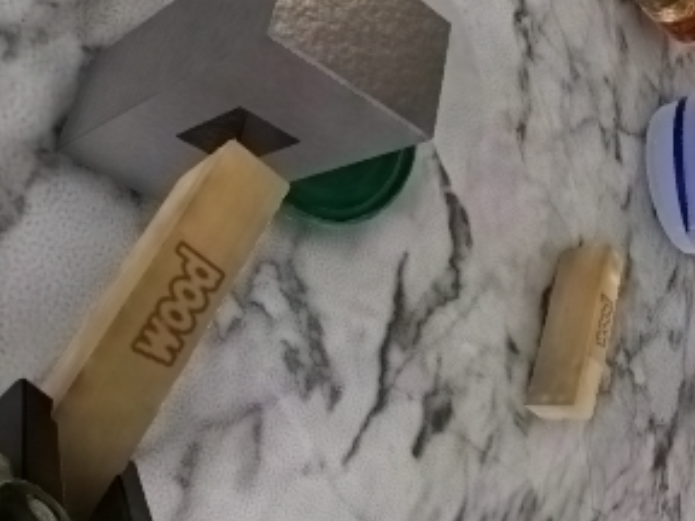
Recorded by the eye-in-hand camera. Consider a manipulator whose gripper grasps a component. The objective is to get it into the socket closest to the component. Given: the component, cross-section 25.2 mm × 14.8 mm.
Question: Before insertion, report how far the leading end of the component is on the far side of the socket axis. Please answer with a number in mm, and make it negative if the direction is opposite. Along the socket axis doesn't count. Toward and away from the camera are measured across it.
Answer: -15.0
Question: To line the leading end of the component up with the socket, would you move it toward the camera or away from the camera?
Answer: away
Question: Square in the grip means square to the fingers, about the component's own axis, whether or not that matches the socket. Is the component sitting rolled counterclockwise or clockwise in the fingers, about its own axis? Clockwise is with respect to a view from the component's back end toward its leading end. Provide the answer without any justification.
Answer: counterclockwise
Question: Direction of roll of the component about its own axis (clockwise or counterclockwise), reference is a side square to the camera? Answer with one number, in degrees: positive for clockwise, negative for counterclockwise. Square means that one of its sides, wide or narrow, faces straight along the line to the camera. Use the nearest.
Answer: 13
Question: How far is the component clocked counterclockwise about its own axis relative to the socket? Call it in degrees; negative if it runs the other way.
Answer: 9
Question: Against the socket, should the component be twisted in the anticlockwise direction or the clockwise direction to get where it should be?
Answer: clockwise
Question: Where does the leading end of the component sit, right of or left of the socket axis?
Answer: right
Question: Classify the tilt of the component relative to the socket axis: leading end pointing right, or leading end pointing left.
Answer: right
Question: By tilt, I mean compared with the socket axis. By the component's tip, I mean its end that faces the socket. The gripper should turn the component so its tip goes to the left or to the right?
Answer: So the tip goes to the left.
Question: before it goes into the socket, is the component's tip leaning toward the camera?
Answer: no
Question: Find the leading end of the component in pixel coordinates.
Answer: (233, 180)
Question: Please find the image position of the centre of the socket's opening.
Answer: (235, 138)
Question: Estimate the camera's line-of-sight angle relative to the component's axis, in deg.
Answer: 60°
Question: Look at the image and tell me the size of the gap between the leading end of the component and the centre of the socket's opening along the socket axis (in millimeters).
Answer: 16.0 mm
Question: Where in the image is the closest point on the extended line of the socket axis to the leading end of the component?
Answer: (217, 202)
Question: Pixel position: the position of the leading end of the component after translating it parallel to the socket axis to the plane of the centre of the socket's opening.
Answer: (253, 112)
